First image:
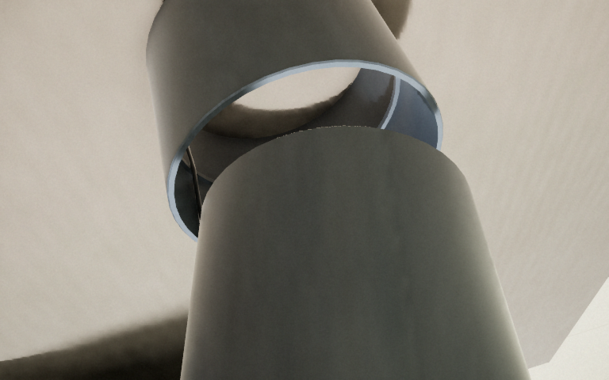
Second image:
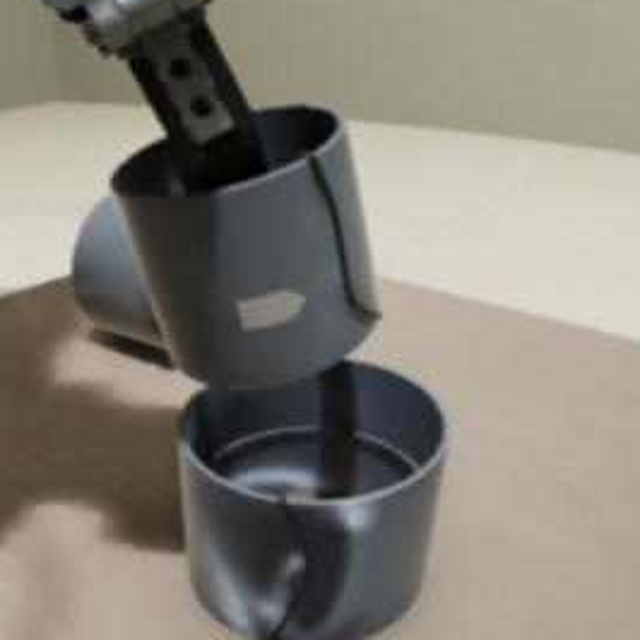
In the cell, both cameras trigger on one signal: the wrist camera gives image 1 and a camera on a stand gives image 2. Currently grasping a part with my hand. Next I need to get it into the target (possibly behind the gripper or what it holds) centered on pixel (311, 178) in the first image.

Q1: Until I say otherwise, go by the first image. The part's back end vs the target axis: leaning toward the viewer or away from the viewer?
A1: toward
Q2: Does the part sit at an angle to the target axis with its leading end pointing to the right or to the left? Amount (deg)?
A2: 13° right
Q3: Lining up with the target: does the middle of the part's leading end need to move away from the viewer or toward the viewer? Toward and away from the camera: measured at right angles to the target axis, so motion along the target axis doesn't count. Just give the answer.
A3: away
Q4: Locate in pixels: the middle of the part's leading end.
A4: [337, 225]
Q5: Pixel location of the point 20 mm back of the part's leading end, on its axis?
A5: [342, 290]
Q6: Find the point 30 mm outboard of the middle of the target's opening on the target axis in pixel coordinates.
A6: [340, 254]
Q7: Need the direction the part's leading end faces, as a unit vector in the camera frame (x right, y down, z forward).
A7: [-0.03, -0.73, 0.68]
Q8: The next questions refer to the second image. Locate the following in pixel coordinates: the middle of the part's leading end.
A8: [275, 323]
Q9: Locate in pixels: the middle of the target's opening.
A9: [314, 418]
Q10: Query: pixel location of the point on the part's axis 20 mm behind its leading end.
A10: [261, 269]
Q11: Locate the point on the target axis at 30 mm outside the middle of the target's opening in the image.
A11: [316, 336]
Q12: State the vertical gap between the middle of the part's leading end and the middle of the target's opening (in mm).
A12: 30.4
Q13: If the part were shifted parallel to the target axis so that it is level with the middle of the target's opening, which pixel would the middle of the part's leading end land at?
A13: [276, 404]
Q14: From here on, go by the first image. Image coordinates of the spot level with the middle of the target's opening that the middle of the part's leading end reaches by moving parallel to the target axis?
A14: [305, 145]
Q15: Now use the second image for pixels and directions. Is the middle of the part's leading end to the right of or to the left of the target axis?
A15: left
